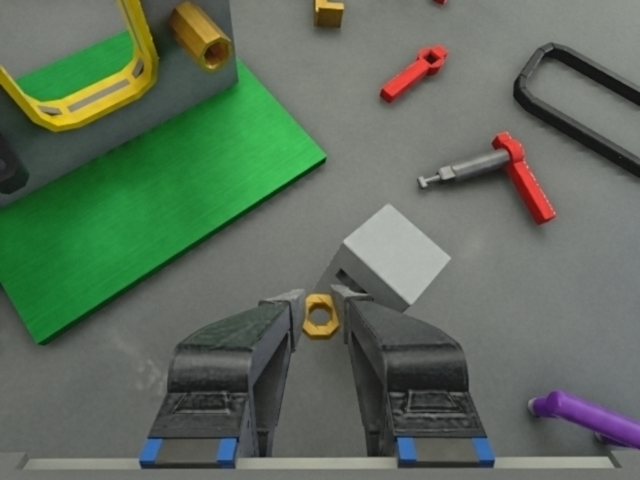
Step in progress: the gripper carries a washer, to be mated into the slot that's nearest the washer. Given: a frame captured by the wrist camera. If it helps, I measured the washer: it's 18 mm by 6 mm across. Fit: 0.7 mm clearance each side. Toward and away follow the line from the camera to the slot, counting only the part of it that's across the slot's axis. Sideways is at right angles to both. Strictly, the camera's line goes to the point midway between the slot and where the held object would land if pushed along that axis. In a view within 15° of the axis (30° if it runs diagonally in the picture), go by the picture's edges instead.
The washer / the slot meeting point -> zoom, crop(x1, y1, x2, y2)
crop(290, 240, 410, 360)
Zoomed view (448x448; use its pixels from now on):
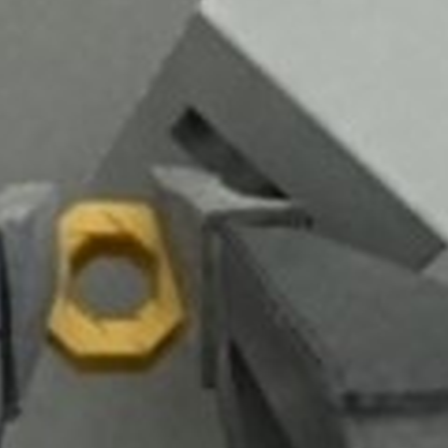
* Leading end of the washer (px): (166, 233)
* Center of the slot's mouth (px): (238, 176)
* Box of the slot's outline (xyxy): [167, 102, 314, 249]
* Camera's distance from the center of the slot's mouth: 17.9 cm
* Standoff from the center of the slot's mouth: 10.5 mm
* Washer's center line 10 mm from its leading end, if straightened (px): (110, 287)
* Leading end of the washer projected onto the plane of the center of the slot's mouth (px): (221, 180)

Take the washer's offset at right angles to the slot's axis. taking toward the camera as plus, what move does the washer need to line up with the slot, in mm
+3.2 mm

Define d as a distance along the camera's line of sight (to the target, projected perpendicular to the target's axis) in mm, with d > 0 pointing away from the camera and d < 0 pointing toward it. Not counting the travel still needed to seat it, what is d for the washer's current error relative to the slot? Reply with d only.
3.2

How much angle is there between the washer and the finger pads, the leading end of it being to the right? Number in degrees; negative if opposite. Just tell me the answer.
44.4

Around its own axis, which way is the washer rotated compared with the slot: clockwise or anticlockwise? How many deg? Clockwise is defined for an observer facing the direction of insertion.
Anticlockwise, 12.3°

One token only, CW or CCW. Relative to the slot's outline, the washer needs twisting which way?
CW

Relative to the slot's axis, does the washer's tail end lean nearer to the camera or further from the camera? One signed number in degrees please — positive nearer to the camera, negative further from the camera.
-13.3

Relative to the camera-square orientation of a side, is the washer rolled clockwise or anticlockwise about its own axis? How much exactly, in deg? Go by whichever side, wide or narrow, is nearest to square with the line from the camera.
Anticlockwise, 17.1°
